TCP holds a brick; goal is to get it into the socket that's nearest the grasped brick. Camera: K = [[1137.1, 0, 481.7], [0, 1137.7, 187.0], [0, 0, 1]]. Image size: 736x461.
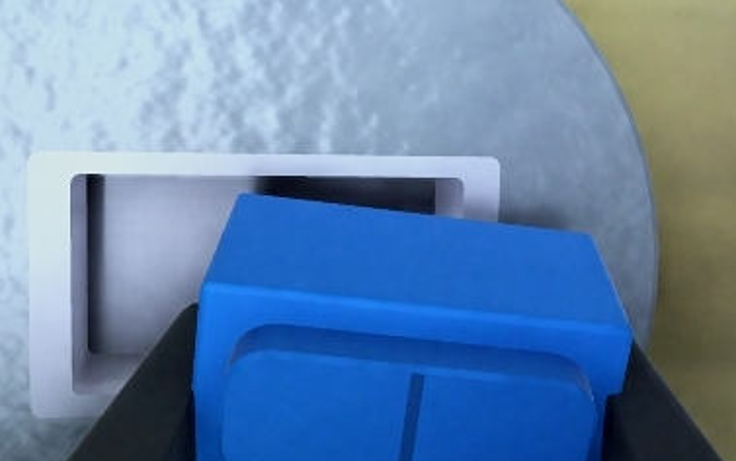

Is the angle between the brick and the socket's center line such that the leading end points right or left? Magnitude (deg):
Right, 9°
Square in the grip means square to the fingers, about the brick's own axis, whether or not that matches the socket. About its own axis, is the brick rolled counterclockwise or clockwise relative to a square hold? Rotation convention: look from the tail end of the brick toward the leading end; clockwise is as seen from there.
Clockwise
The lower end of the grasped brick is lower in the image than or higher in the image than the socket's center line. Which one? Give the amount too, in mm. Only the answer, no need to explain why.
Higher, 1 mm
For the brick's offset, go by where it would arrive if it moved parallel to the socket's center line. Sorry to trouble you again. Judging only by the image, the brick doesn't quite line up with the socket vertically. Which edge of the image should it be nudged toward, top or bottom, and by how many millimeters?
Bottom, 1 mm
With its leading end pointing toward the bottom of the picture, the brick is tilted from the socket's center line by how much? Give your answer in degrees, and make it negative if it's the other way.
-12
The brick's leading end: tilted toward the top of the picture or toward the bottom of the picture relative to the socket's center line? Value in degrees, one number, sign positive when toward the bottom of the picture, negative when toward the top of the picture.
-12
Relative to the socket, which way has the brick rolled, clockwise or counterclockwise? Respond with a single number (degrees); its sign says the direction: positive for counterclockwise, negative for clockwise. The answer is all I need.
-5
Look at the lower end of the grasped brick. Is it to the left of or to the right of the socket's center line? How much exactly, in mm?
Right, 11 mm
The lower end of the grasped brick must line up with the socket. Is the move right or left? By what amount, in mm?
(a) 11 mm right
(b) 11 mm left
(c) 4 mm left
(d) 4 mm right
b
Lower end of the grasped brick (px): [407, 293]
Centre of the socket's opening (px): [273, 283]
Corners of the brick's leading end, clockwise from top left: [237, 191], [594, 233], [564, 387], [223, 352]
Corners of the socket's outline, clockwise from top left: [70, 173], [464, 177], [457, 382], [71, 395]
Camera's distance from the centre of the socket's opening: 11.1 cm
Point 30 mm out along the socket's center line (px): [297, 371]
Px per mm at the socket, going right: 10.6
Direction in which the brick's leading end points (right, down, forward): [-0.07, -0.33, 0.94]
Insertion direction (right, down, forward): [-0.23, -0.13, 0.96]
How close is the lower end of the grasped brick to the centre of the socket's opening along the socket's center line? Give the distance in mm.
Hard to tell from nearly end-on: about 3 to 15 mm. A side view would help.
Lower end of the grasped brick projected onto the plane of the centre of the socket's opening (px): [390, 271]
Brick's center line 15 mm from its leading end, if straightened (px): [440, 335]
